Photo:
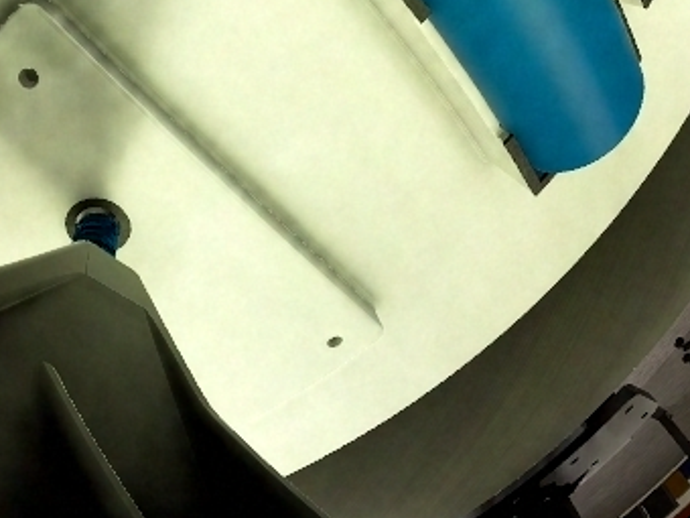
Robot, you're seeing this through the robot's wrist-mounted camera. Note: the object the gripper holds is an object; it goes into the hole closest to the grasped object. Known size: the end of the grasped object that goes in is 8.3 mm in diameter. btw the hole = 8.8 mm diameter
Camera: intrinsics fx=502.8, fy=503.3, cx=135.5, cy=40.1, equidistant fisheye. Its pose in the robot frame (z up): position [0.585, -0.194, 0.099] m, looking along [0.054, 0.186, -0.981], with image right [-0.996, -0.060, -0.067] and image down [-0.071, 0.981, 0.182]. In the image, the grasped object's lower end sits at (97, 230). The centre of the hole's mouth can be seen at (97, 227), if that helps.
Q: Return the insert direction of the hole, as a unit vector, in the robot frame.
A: [0.00, 0.00, -1.00]
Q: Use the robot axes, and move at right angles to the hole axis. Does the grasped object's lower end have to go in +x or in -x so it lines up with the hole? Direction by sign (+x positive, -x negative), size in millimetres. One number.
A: +0.1
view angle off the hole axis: 32.8 deg
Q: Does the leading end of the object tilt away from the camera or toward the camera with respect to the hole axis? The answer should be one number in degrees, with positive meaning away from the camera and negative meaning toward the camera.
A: +3.2
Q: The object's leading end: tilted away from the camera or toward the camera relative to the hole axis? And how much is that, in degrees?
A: away, 3.2 deg
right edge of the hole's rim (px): (120, 232)
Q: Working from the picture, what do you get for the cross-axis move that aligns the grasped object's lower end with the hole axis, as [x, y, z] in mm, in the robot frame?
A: [0.1, 0.0, 0.0]
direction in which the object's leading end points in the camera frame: [0.04, -0.13, 0.99]
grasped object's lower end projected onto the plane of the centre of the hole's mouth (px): (98, 227)
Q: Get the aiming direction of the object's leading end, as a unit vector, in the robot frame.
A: [0.03, 0.05, -1.00]
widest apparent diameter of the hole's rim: 46 px
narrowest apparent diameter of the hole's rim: 38 px
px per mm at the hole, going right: 5.2
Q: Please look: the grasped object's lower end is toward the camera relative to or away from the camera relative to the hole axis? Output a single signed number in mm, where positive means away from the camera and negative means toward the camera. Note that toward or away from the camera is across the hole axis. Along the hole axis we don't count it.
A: 0.0
